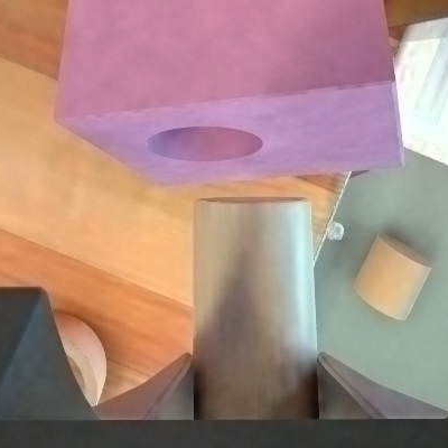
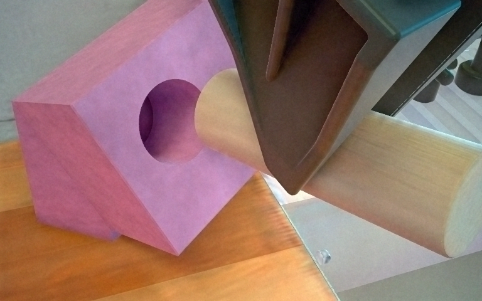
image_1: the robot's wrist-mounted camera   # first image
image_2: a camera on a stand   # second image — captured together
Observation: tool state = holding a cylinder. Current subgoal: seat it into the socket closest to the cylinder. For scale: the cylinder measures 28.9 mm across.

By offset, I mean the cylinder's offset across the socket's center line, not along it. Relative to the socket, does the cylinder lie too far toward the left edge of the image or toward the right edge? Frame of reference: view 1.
It lies too far toward the right edge.
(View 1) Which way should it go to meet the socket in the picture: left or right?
Left
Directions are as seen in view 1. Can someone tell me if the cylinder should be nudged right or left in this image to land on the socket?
It should be nudged left.
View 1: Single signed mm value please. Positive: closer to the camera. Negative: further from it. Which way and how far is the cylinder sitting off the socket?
1.0
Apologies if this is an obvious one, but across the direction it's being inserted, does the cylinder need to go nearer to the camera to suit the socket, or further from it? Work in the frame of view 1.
further
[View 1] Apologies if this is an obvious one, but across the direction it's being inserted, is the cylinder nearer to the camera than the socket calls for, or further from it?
nearer
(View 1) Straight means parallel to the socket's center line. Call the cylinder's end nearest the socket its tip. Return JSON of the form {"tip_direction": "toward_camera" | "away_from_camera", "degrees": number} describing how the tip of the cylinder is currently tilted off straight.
{"tip_direction": "toward_camera", "degrees": 14}
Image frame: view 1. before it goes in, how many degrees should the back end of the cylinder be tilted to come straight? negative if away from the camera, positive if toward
+14°
